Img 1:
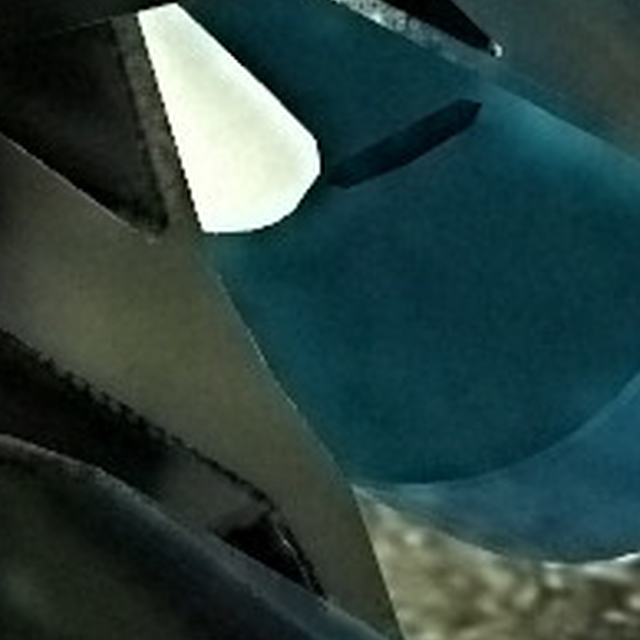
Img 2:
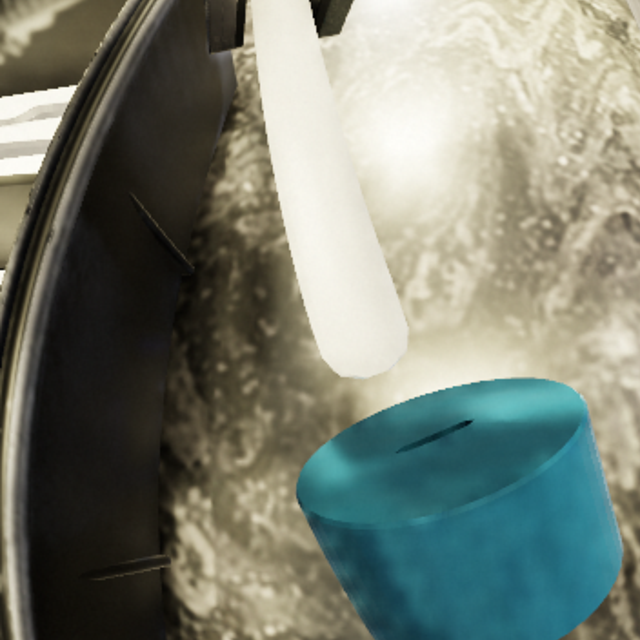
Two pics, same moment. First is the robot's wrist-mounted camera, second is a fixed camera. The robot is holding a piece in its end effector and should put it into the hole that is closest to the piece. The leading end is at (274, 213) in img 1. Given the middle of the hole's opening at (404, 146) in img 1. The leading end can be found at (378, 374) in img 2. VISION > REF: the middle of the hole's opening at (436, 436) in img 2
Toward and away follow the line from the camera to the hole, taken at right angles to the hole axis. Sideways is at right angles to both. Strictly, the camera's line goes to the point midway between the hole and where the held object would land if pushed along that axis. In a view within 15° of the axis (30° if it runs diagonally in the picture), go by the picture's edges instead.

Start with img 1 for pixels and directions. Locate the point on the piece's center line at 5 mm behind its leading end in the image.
(234, 176)
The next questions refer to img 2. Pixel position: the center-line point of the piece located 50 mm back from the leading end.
(283, 58)
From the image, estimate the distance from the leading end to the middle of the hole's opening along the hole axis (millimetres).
14.1 mm
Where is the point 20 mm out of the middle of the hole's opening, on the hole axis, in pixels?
(396, 313)
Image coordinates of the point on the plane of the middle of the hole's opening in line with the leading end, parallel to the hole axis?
(411, 466)
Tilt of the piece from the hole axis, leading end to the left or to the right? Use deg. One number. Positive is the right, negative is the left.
4
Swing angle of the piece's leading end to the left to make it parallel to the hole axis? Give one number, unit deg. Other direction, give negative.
4
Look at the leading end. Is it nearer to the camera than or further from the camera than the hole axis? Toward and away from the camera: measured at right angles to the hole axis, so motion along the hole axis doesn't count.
nearer
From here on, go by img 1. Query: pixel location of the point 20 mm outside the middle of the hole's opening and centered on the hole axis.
(281, 57)
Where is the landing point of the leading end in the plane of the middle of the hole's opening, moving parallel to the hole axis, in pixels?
(364, 268)
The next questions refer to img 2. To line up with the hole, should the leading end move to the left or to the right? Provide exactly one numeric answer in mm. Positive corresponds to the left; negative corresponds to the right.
-5.0
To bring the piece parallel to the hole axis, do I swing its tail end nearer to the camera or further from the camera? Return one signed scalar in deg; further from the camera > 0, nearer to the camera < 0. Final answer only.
-14
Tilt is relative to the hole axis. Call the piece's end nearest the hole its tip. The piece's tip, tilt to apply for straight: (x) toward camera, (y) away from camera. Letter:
y
